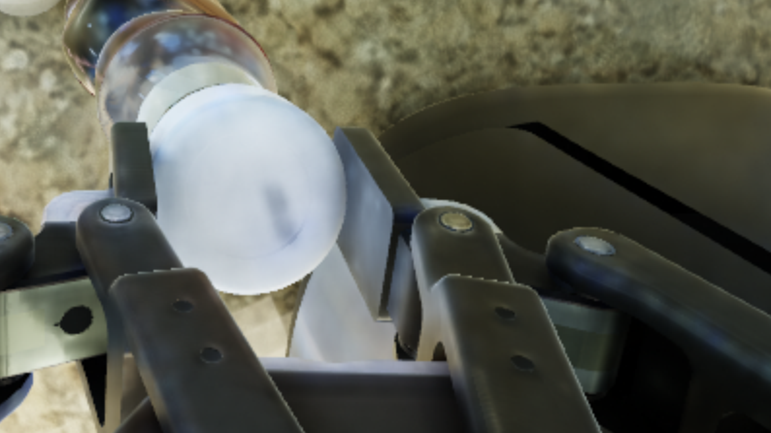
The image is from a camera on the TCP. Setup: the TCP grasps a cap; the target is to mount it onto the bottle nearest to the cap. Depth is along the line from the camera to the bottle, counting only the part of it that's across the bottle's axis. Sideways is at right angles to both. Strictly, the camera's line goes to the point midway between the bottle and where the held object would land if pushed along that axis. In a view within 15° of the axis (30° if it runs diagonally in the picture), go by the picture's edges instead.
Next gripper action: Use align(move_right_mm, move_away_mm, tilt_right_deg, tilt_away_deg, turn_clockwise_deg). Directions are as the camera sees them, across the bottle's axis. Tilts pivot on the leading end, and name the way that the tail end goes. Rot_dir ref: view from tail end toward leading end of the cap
align(0.0, -0.6, -2, 16, 0)
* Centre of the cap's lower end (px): (233, 177)
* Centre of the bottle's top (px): (220, 156)
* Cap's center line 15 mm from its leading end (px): (244, 191)
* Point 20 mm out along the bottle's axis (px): (244, 195)
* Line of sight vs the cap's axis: 13°
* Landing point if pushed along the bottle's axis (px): (221, 158)
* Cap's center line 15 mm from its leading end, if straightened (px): (253, 210)
